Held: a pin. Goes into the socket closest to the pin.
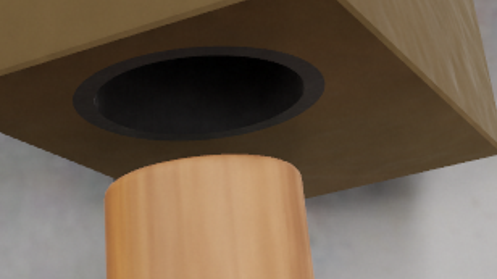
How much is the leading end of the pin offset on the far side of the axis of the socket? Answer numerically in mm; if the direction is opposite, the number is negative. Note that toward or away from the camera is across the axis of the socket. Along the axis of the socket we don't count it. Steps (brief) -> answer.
Leading end at [203, 181], socket at [200, 98]
Gap along the axis ≈ 11.7 mm
Pushed straight in, it lands at [198, 98]
Its miss has a component of 0.6 px away from the camera
Scale that way ≈ 2.64 px/mm
Offset = 0.6 / 2.64 = 0.2 mm
Final answer: 0.2

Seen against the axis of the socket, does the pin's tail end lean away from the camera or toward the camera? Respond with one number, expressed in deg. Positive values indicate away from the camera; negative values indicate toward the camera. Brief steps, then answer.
If it were straight, the pin would be seen about 73° from end-on
It's seen about 75° from end-on
Its tail end leans 75 - 73 = 2° away from the camera, so its leading end points toward the camera
Final answer: 2

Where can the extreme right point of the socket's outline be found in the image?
[305, 90]

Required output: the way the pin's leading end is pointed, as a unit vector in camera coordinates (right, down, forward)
[-0.11, -0.88, 0.46]

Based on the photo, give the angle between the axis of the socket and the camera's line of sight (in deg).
69
